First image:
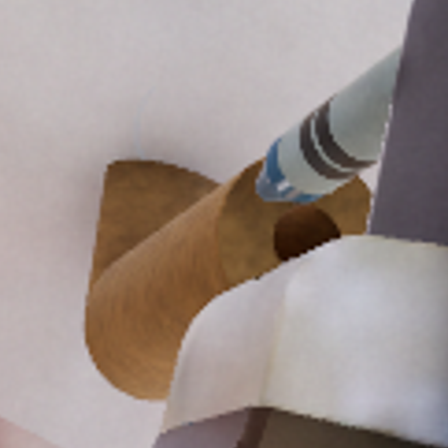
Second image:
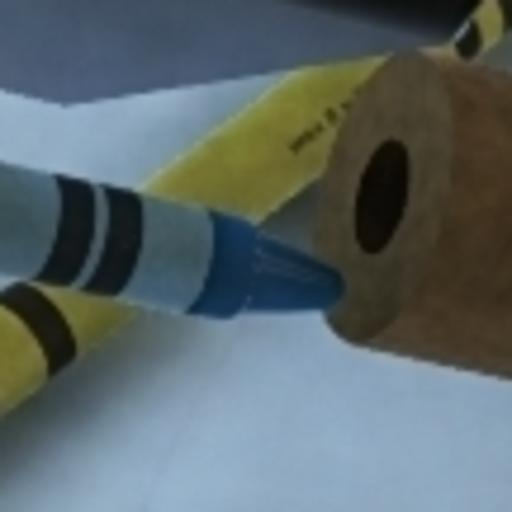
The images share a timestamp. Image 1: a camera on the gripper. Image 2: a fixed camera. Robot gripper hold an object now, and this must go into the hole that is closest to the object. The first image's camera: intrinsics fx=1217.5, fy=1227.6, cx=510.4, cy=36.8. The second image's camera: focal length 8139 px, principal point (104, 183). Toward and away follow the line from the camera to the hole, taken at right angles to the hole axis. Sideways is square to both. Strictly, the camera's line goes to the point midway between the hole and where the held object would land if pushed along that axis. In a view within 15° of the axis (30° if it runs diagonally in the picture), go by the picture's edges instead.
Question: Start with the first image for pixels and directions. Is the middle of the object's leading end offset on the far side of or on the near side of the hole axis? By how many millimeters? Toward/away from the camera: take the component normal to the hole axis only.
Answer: 3 mm to the near side
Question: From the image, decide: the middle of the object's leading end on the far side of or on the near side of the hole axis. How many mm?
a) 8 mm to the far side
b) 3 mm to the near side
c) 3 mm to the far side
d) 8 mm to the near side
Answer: b
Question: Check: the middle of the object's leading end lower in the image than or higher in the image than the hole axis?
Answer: higher
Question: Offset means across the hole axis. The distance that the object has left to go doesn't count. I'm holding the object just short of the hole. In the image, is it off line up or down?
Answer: up
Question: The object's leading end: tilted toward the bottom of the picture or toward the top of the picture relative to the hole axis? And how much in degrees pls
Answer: 0.3° down
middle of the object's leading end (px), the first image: (266, 189)
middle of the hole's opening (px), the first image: (308, 241)
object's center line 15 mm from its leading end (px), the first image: (322, 151)
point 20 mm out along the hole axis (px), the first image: (389, 196)
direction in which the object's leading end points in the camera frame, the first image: [-0.55, 0.36, 0.76]
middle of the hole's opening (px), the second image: (382, 196)
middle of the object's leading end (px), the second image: (342, 292)
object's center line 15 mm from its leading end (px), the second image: (157, 252)
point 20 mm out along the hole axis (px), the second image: (137, 140)
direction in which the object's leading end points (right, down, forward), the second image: [0.90, 0.20, 0.40]
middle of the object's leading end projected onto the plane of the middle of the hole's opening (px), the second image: (375, 299)
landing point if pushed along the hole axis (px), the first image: (256, 196)
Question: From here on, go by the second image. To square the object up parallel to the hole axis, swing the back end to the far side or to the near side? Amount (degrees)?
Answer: 0.5° to the far side
